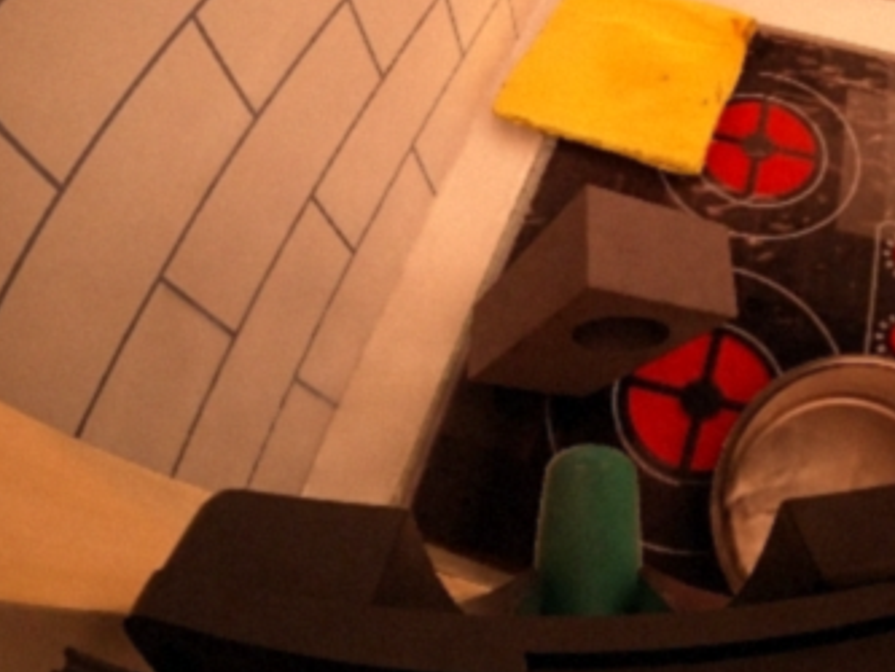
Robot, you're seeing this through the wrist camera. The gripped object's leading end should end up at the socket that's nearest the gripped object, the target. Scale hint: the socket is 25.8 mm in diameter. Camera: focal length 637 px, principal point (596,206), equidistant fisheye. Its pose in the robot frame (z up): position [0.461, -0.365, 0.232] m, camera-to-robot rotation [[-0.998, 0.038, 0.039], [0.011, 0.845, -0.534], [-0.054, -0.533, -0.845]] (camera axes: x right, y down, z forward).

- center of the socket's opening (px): (621,335)
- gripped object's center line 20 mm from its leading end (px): (591,524)
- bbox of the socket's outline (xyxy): [571, 316, 670, 351]
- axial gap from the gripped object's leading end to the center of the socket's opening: 0.0283 m

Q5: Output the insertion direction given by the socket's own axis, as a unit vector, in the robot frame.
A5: [0.00, -1.00, 0.00]

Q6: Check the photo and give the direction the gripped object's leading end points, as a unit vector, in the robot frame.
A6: [-0.01, -1.00, -0.02]
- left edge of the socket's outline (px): (571,335)

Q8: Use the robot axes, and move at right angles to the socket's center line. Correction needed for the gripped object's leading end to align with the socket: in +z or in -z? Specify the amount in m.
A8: 0.0049 m +z

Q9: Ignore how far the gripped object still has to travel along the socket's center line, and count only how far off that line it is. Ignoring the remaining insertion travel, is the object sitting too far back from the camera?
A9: Yes.

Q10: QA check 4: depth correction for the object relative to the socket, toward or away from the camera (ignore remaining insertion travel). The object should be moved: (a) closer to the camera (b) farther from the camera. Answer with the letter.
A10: a
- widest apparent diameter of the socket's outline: 99 px
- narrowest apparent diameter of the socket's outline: 35 px
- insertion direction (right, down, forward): [-0.01, -0.85, 0.53]
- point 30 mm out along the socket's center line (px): (624,448)
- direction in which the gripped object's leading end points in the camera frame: [0.00, -0.83, 0.55]
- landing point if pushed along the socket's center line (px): (590,342)

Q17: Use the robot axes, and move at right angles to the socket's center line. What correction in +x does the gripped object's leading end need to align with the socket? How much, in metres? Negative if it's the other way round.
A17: -0.0083
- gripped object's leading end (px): (591,446)
